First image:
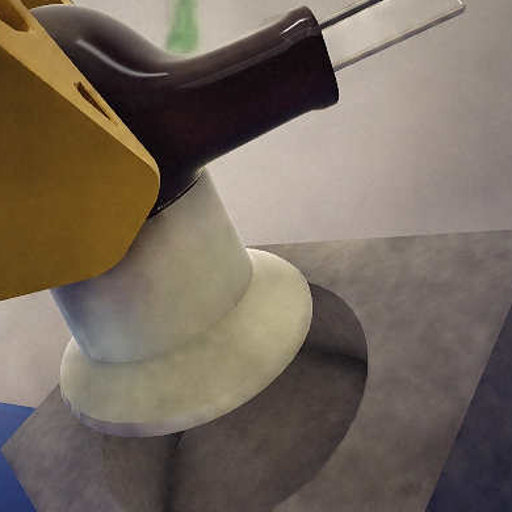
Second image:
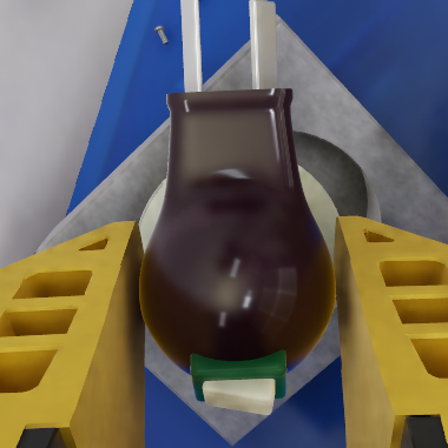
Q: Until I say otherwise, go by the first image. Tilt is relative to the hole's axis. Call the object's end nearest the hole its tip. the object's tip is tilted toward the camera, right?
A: no
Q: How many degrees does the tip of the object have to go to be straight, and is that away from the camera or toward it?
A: 4.2°, toward the camera
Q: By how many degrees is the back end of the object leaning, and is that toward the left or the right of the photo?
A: 10.9°, toward the right.
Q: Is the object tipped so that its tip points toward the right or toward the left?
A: Its tip points toward the left.
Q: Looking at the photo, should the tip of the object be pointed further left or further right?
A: It should be pointed further right.
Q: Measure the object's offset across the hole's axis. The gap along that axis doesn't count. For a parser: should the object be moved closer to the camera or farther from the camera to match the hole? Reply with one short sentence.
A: It should be moved closer to the camera.
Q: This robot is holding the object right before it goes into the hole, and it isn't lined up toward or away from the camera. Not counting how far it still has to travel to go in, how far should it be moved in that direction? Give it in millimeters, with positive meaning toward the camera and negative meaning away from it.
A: +9.8 mm
